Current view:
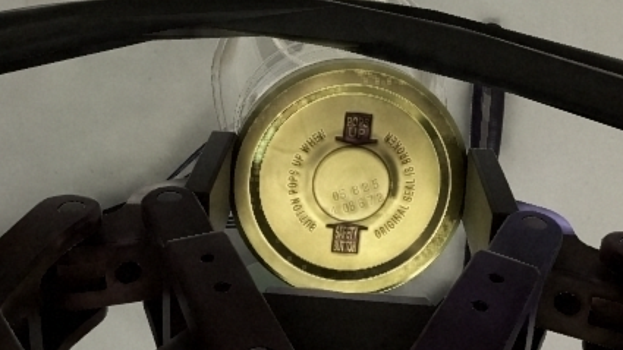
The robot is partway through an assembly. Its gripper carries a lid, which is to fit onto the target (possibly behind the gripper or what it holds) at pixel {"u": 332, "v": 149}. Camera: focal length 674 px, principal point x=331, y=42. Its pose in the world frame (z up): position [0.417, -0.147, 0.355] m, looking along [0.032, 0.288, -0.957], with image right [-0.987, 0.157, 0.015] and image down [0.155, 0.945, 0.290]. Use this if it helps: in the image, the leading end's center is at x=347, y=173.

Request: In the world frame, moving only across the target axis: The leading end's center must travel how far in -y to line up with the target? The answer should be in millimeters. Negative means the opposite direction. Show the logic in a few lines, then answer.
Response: Move right ≈ -3.9 mm, along [-0.99, 0.10, 0.00]
Move away from the camera ≈ -2.8 mm, along [0.10, 0.99, 0.00]
y: -3.9 × 0.1 + -2.8 × 0.99 = -3.2 mm
Answer: 3.2

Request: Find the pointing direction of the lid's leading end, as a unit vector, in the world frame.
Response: [0.10, 0.17, -0.98]

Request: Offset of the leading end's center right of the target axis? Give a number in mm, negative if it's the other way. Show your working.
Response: Leading end at x=347, y=173, target at x=332, y=149
Gap along the axis ≈ 10.0 mm
Pushed straight on, it lands at x=345, y=157
Its miss has a component of 13.0 px right
Scale that way ≈ 3.35 px/mm
Offset = 13.0 / 3.35 = 3.9 mm
Answer: 3.9

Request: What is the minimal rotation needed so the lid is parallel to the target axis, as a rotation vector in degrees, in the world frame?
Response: [-10, 6, 0]

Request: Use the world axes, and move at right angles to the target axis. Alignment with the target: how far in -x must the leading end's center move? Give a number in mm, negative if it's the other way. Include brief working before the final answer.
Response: Move right ≈ -3.9 mm, along [-0.99, 0.10, 0.00]
Move away from the camera ≈ -2.8 mm, along [0.10, 0.99, 0.00]
x: -3.9 × -0.99 + -2.8 × 0.1 = 3.6 mm
Answer: -3.6

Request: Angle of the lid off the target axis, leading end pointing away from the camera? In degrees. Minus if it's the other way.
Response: 11

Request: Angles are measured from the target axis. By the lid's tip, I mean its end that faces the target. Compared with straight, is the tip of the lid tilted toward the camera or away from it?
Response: The tip is tilted 11° away from the camera.

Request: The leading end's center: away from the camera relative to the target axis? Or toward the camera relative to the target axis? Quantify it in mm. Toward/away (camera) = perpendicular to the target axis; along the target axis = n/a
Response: away, 2.8 mm

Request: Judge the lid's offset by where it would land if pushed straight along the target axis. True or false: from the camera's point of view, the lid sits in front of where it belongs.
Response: False

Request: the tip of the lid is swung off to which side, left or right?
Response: left

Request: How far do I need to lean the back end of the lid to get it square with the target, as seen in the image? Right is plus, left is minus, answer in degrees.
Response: -5°

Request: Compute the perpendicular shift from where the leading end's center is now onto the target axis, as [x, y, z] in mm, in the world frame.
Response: [3.6, -3.2, 0.0]
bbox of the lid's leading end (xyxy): [229, 58, 461, 284]
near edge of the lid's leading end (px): x=338, y=58
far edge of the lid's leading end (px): x=354, y=284
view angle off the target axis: 26 degrees
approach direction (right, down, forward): [-0.01, -0.29, 0.96]
